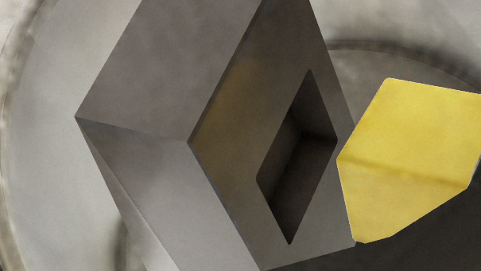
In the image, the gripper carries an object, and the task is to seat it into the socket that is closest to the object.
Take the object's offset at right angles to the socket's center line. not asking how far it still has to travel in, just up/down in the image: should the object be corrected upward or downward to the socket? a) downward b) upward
a
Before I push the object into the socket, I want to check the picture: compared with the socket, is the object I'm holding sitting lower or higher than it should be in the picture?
higher
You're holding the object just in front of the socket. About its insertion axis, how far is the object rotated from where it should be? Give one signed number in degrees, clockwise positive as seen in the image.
+11.3°
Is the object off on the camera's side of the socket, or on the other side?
the camera's side
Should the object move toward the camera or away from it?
away
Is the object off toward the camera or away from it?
toward
